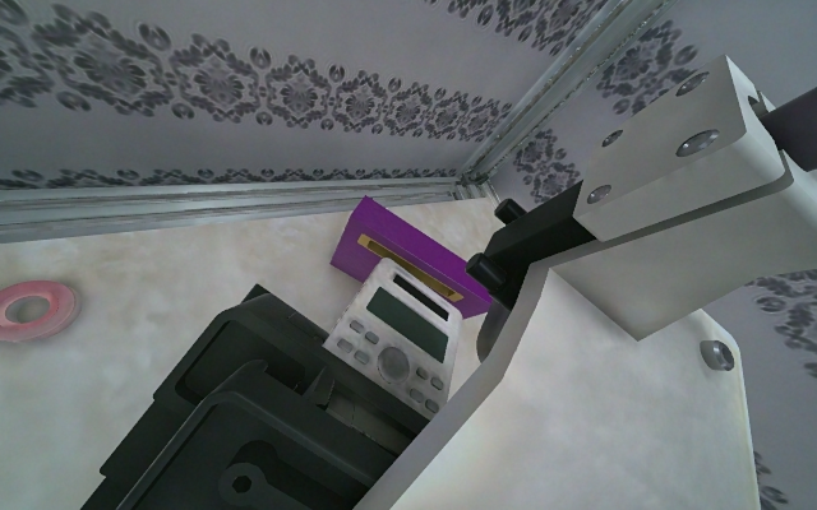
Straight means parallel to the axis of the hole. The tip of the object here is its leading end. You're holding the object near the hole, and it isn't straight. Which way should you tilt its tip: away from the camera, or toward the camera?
toward
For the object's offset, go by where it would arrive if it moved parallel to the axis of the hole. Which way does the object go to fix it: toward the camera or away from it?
Toward the camera, 5.9 mm.
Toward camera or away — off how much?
5.9 mm away from the camera.
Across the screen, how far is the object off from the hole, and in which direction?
13.0 mm to the right
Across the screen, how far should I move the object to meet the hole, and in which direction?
13.0 mm to the left
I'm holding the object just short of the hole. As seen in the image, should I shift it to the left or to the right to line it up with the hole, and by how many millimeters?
To the left, 13.0 mm
